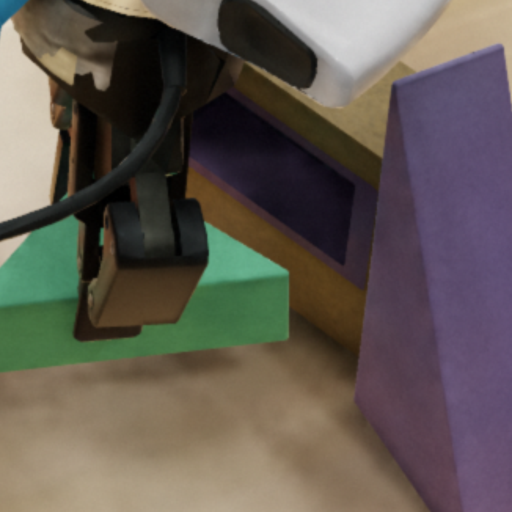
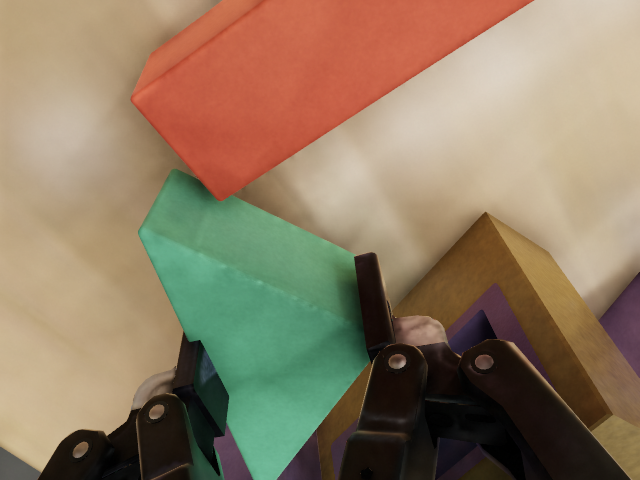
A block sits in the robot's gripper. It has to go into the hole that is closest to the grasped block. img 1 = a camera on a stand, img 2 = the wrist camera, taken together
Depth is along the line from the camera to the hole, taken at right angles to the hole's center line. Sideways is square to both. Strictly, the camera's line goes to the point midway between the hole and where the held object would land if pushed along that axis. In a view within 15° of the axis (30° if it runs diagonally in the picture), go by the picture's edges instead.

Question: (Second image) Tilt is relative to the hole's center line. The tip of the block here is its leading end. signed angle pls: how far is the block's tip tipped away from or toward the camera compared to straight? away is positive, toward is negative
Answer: -9.7°
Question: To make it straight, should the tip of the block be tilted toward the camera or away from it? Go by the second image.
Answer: The tip should be tilted 9.7° away from the camera.
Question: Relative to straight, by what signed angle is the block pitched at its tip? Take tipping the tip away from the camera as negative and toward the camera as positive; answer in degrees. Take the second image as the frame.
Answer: +9.7°
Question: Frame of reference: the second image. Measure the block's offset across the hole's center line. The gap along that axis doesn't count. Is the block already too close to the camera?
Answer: No
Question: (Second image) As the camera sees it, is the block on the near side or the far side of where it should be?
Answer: the far side
